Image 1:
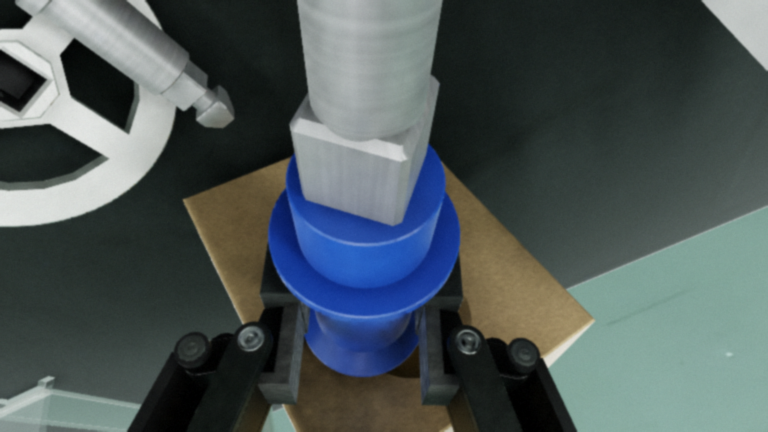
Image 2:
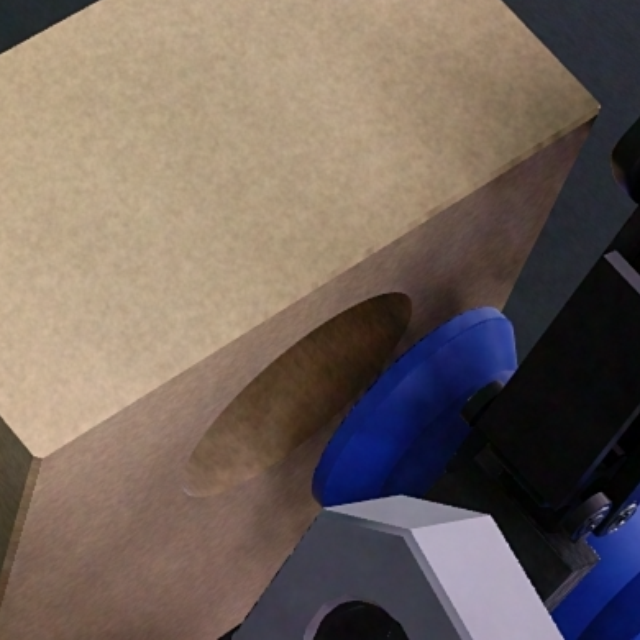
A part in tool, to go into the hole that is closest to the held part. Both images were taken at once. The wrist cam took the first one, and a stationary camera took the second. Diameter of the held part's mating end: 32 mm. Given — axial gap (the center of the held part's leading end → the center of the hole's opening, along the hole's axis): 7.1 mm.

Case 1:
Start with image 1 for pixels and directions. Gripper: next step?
Tilt the part's rear end 5.2 degrees away from the camera, pivoting on its leading end. Move the part 12.1 mm right and 4.9 mm away from the camera. Then push it straight in.

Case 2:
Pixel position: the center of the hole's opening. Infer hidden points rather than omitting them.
(408, 314)

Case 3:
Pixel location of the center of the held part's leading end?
(363, 314)

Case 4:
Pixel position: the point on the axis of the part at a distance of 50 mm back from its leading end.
(365, 210)

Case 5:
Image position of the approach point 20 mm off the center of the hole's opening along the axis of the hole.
(416, 279)

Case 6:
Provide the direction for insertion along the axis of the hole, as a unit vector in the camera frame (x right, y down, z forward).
[-0.05, 0.61, 0.79]

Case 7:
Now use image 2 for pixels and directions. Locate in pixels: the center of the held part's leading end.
(406, 405)

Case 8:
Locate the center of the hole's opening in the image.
(298, 395)

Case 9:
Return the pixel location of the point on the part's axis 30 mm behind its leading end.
(583, 573)

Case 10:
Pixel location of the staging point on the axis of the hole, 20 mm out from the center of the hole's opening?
(406, 519)

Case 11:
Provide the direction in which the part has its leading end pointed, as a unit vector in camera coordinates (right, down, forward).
[-0.67, -0.65, 0.37]

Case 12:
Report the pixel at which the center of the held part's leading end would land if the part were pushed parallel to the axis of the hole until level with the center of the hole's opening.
(368, 363)

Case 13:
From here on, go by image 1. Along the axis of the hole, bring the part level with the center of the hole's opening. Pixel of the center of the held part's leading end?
(363, 325)

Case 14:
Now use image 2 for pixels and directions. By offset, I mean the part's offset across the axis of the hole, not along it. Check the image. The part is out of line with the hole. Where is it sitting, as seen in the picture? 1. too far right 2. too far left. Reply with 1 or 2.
1

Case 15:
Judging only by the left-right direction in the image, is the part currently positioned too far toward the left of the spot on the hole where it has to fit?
No

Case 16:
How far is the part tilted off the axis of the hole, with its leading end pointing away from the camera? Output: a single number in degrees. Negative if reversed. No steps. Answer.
2.3

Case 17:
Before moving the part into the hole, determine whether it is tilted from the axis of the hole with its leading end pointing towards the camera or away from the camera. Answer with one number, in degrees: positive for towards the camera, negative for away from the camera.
-2.3
